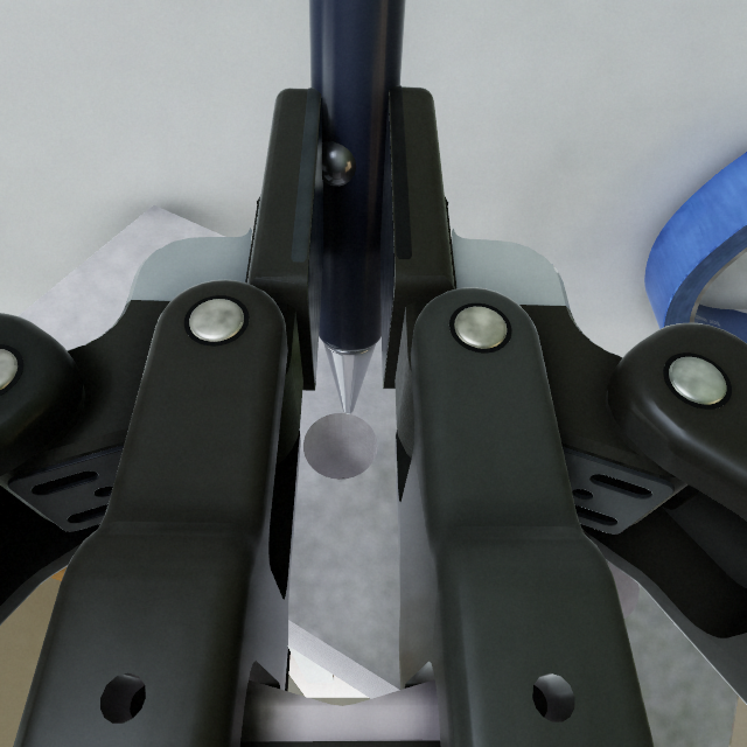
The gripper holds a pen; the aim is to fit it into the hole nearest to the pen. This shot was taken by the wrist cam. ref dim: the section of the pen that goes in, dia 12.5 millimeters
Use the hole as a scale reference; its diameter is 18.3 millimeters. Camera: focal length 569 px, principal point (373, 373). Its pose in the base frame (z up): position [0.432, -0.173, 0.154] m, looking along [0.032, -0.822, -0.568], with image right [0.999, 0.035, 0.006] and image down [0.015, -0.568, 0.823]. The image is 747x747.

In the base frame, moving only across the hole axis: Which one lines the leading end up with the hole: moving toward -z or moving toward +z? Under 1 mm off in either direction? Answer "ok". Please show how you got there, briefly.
Move to the right ≈ -1.9 mm, along [1.00, 0.00, -0.04]
Move away from the viewer ≈ 4.3 mm, along [-0.04, 0.00, -1.00]
z: -1.9 × -0.04 + 4.3 × -1.0 = -4.2 mm
So: -z

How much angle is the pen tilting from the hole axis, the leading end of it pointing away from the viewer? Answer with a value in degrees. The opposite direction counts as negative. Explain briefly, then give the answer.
If it were straight, the pen would be seen about 31° from end-on
It's seen about 47° from end-on
Its tail end leans 47 - 31 = 16° away from the viewer, so its leading end points toward the viewer
So: -16

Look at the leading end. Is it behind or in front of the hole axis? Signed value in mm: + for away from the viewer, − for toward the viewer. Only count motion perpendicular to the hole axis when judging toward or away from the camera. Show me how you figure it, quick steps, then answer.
Leading end at (348, 411), hole at (340, 444)
Gap along the axis ≈ 23.0 mm
Pushed straight in, it lands at (348, 460)
Its miss has a component of 15.7 px toward the viewer
Scale that way ≈ 3.7 px/mm
Offset = 15.7 / 3.7 = 4.2 mm
So: -4.2

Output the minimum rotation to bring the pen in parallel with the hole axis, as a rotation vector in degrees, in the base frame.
[16, 0, 1]

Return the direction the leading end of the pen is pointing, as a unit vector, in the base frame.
[-0.01, -0.96, 0.28]

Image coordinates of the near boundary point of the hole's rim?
(340, 479)

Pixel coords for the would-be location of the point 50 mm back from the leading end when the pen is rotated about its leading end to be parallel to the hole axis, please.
(347, 223)
